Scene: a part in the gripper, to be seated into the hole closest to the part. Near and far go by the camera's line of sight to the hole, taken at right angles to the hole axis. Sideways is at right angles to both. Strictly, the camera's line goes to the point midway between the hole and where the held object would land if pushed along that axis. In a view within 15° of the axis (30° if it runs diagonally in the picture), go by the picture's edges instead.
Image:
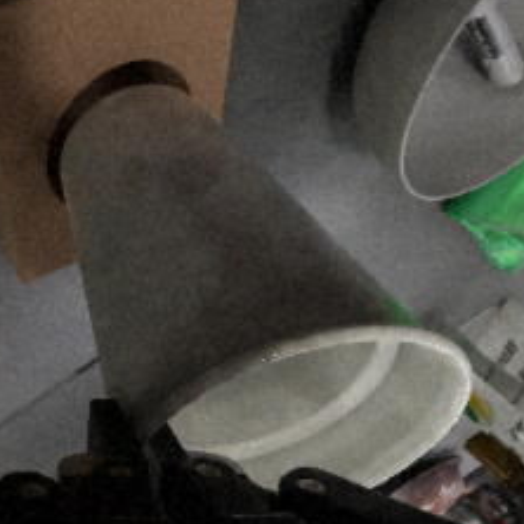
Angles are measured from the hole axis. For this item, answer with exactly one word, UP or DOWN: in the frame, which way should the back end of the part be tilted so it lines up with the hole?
UP
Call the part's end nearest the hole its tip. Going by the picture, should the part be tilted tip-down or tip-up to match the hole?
tip-down
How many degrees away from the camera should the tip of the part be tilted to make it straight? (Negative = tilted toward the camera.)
-12°
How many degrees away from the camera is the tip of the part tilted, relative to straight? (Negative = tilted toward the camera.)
12°
